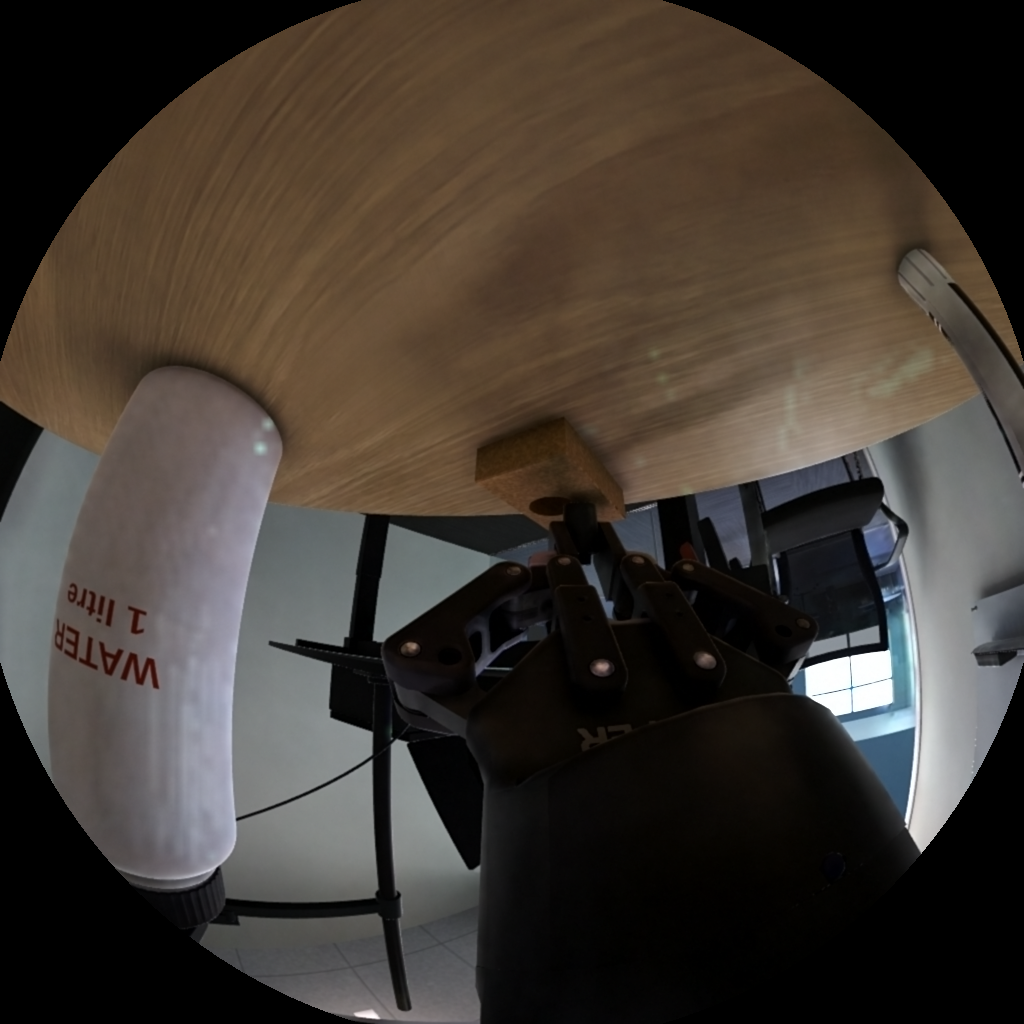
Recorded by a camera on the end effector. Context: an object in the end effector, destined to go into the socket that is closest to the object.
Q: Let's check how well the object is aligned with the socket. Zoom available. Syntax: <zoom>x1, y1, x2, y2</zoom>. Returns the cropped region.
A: <zoom>520, 450, 680, 610</zoom>
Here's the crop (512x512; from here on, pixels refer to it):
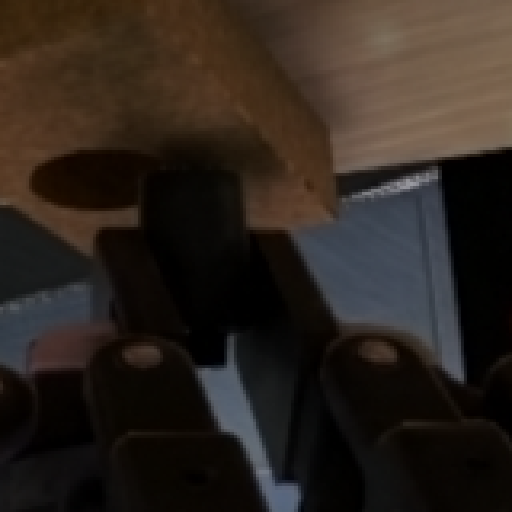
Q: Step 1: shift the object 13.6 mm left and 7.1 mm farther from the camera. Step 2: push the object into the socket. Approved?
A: No. Swing the object's tail end 14 degrees closer to the camera, pivoting on its leading end. Then make that move, and push it straight in.
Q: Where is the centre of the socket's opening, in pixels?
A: x=101, y=181
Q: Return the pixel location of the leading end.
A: x=190, y=176
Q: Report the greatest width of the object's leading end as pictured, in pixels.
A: 105
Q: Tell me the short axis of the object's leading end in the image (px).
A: 20
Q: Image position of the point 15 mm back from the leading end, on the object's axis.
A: x=192, y=276
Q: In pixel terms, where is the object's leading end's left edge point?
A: x=138, y=177
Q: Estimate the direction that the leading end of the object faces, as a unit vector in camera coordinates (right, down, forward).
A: [0.01, -0.99, 0.17]
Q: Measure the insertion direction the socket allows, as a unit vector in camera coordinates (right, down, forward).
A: [0.02, -0.91, 0.41]
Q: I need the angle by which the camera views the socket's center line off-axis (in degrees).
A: 65
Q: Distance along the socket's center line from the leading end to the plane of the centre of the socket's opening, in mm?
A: 3.1 mm
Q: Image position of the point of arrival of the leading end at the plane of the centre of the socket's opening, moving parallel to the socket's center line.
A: x=189, y=157
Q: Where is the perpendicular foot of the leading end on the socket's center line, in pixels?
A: x=102, y=200
